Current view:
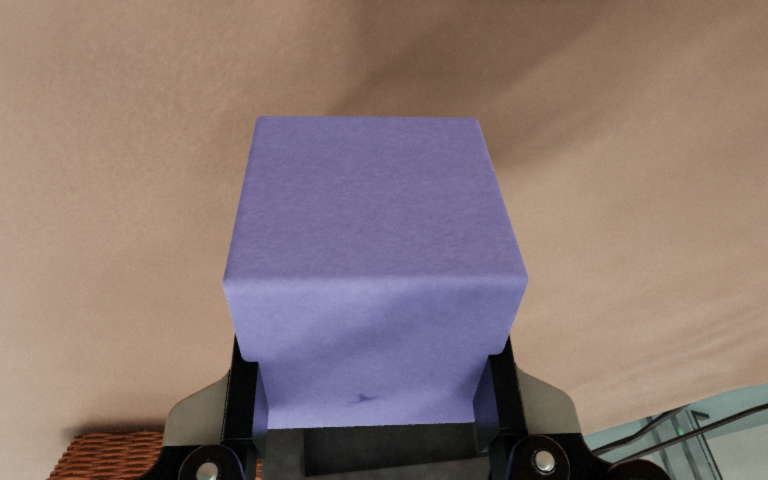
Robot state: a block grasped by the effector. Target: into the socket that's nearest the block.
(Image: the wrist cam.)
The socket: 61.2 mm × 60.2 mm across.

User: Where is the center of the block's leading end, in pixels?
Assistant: (367, 337)
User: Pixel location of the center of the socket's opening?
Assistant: (386, 375)
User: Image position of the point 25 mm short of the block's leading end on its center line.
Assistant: (369, 286)
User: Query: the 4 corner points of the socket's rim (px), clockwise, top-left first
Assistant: (296, 305), (456, 292), (491, 456), (300, 477)
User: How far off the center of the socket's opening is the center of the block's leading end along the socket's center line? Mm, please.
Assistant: 24.3 mm
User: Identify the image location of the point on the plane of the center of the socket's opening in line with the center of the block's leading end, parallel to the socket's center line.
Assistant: (366, 365)
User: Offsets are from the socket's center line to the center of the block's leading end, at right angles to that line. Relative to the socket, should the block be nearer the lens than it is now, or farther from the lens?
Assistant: Nearer
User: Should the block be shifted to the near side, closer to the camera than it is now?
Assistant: Yes
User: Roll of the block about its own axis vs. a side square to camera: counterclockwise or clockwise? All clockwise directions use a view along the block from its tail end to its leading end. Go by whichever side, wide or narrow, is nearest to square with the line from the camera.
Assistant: Counterclockwise
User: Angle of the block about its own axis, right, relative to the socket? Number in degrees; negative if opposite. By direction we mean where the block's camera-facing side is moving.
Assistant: -4
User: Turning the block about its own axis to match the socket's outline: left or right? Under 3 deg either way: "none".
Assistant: Right
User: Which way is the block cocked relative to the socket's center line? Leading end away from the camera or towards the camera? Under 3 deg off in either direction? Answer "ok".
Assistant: Towards
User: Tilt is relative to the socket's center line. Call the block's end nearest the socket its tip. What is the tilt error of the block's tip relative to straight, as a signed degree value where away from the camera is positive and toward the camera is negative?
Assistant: -10°
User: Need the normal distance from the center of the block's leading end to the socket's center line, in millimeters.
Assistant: 7.8
